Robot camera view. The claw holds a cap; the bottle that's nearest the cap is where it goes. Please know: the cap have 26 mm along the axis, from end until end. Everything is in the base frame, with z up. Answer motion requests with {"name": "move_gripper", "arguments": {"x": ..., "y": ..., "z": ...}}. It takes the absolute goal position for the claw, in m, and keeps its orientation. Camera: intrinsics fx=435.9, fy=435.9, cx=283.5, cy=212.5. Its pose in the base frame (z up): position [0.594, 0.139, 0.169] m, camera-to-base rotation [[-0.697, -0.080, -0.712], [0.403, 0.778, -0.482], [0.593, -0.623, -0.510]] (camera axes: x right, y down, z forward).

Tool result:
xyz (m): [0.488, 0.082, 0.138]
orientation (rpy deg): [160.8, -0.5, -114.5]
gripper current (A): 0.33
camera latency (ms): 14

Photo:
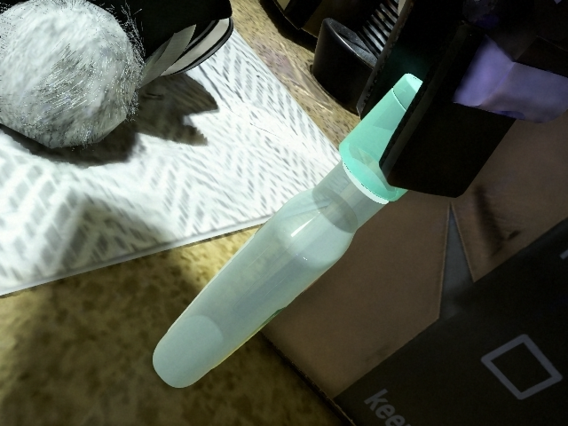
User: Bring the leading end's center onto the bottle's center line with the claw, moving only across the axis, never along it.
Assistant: {"name": "move_gripper", "arguments": {"x": 0.489, "y": 0.084, "z": 0.138}}
